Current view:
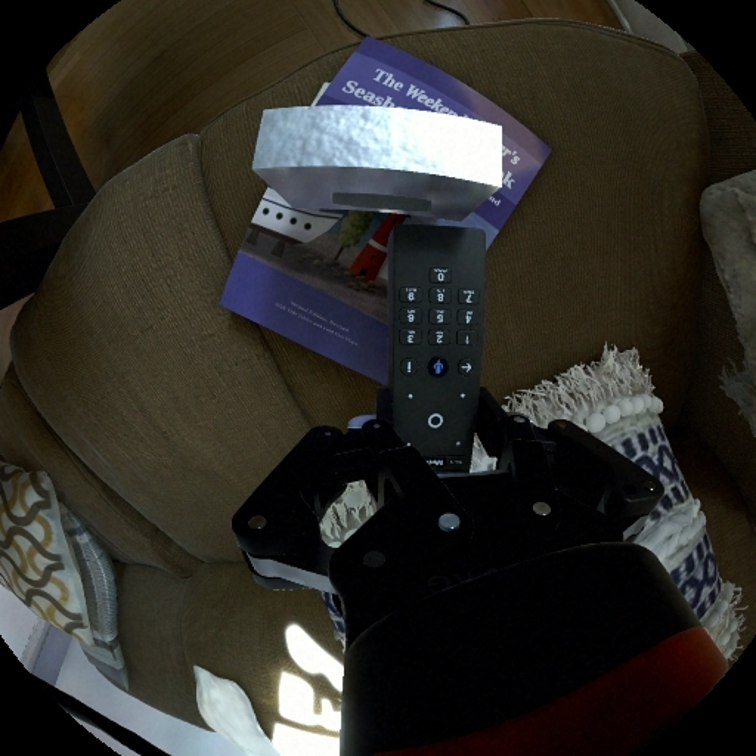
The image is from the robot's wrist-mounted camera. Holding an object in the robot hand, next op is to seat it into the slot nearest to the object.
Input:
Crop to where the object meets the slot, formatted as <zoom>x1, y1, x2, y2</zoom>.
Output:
<zoom>160, 50, 610, 500</zoom>
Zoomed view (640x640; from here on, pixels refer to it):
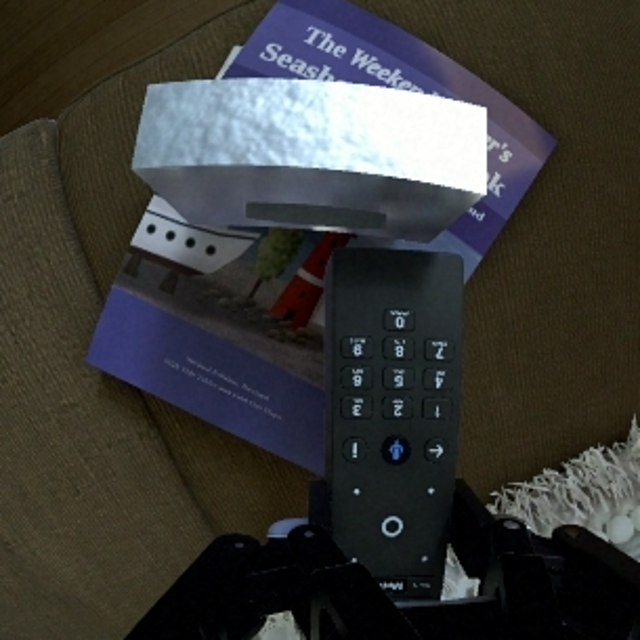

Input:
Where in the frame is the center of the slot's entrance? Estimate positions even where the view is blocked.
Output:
[315, 216]

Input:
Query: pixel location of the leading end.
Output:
[394, 253]

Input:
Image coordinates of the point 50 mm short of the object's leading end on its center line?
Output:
[393, 395]

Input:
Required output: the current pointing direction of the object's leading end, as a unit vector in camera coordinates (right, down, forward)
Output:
[0.00, -0.97, -0.24]

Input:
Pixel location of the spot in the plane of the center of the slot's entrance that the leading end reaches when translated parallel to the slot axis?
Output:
[395, 229]

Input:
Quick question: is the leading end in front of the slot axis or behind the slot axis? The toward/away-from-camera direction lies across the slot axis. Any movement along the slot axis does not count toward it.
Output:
Behind

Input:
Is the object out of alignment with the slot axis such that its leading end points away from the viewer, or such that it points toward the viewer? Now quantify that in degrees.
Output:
0 degrees

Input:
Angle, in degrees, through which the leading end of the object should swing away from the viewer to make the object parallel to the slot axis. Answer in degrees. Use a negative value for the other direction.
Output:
0

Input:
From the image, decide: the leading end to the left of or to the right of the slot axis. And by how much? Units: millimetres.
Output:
Right, 27.5 mm

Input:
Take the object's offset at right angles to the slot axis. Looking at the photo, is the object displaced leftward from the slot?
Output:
No

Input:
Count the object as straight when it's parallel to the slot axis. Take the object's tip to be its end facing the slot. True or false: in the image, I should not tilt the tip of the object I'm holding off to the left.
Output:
True

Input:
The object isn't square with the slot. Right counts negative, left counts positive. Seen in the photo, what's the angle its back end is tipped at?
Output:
-5°
